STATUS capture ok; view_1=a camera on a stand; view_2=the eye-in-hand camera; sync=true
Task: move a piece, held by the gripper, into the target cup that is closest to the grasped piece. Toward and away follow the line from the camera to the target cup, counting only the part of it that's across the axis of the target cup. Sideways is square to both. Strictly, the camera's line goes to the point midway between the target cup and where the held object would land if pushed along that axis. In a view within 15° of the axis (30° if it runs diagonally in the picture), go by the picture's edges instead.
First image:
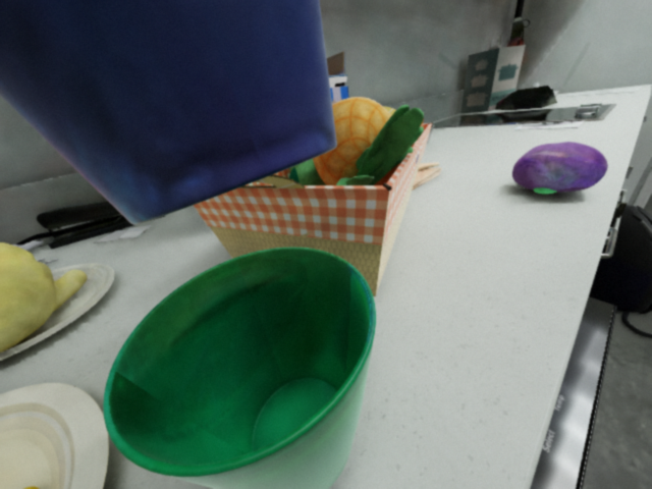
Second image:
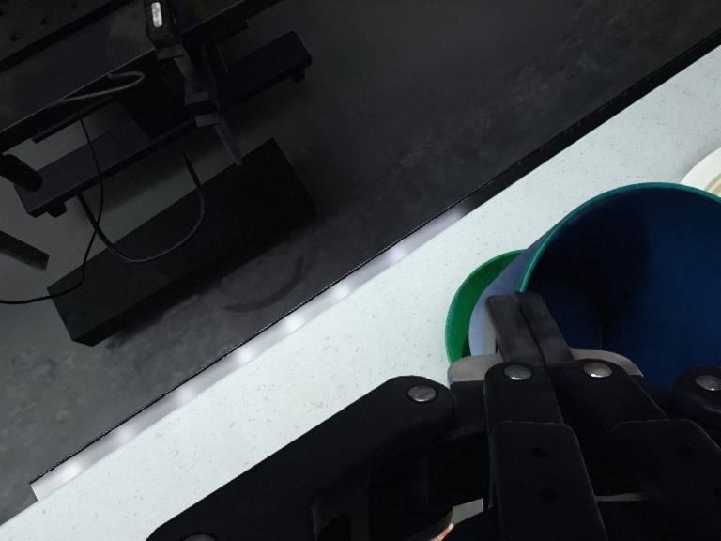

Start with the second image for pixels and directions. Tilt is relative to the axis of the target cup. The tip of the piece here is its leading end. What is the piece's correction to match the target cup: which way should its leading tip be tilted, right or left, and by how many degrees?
Right, 10 degrees

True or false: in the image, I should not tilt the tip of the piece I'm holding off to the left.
True

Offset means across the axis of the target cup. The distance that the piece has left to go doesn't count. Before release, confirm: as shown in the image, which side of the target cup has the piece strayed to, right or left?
Left

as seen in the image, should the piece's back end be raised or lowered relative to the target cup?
it should be raised.

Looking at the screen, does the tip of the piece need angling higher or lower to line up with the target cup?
Lower

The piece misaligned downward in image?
Yes

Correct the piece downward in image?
No
